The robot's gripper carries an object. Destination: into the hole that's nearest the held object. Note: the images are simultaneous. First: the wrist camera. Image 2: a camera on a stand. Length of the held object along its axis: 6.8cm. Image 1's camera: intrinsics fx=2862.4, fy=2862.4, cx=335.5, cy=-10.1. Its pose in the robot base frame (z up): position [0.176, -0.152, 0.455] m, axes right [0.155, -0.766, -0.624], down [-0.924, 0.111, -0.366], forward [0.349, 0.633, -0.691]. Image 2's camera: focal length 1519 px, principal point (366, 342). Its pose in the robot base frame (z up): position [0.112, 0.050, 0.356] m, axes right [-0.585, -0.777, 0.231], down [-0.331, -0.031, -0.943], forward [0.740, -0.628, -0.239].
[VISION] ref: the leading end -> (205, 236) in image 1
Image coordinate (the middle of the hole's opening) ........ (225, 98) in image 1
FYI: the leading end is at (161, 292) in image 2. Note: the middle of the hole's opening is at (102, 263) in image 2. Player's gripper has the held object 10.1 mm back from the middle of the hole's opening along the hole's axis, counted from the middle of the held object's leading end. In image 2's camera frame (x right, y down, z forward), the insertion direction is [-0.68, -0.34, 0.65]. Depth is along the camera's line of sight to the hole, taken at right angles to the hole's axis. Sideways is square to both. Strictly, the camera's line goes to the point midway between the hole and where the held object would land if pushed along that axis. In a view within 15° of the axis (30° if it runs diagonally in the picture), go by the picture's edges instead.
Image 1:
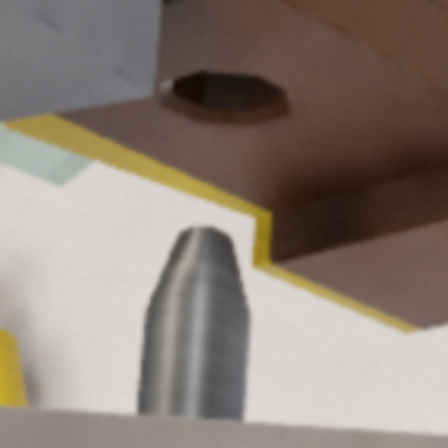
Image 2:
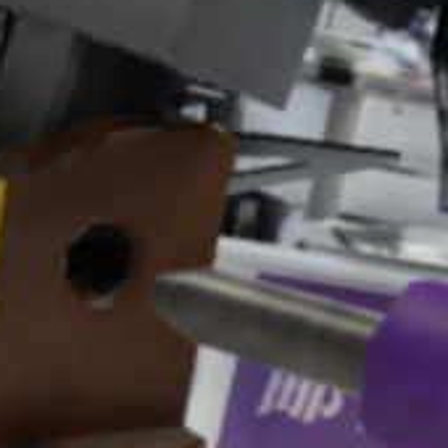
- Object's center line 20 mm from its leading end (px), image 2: (325, 342)
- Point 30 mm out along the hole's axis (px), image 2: (308, 372)
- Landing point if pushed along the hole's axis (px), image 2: (98, 258)
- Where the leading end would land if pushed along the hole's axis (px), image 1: (215, 97)

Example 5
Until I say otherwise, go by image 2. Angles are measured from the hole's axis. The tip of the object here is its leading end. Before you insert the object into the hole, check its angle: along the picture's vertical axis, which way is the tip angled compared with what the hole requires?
Down

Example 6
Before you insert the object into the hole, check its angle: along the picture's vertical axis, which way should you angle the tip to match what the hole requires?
Up

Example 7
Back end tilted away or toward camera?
away

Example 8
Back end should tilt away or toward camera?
toward

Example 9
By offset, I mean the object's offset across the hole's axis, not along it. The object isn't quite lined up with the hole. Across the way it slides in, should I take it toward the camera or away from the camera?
away

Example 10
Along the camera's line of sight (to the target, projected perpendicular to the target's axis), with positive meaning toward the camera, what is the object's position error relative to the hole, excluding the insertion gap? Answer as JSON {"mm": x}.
{"mm": 0.7}

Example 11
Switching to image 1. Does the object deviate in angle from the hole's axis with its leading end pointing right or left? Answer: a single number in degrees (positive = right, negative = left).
+0.5
